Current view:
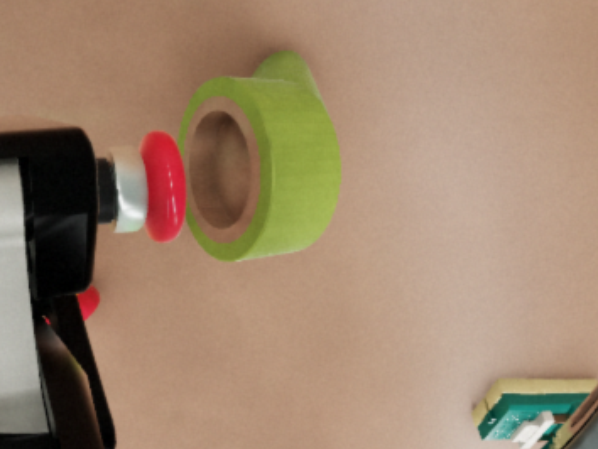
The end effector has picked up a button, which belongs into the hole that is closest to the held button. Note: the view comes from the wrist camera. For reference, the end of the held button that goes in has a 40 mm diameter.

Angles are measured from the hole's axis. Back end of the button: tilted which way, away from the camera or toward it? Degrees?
Away from the camera, 8°
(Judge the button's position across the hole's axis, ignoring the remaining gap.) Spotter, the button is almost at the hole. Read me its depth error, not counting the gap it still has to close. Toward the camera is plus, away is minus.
-3.0 mm
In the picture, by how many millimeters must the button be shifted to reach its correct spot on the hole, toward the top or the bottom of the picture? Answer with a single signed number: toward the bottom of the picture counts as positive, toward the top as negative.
-4.9 mm
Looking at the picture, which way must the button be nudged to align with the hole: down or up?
Up
